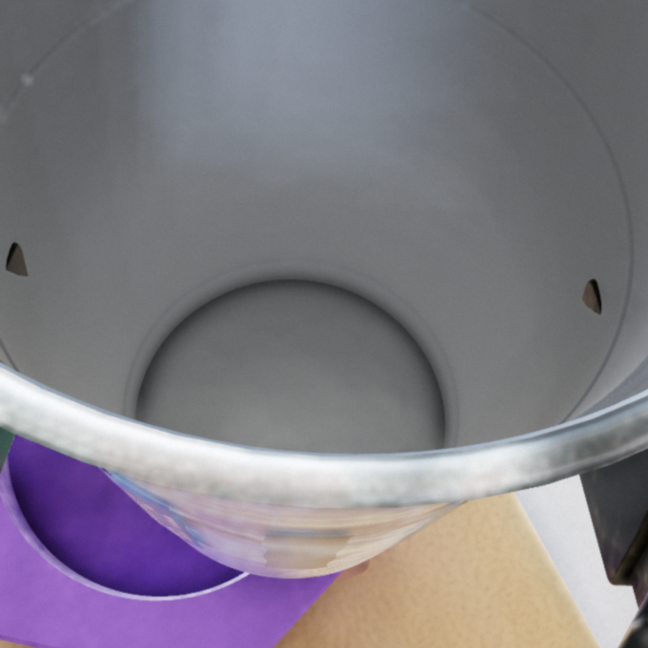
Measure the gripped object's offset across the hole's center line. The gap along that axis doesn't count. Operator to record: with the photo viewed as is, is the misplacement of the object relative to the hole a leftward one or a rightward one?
Rightward
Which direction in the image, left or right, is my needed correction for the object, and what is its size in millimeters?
Left, 26.4 mm
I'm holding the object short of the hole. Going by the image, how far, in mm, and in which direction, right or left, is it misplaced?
26.4 mm, right
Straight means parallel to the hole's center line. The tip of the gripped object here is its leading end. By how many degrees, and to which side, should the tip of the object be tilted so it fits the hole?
5° to the left
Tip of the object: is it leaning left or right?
Right.
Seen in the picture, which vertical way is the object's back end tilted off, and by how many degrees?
Up, 11°
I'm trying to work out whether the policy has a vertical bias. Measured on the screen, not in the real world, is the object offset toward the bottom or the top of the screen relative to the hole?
Top
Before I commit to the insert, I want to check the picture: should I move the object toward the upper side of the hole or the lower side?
Move it toward the lower side in the picture.
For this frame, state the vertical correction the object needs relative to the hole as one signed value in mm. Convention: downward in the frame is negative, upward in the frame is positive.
-1.6 mm
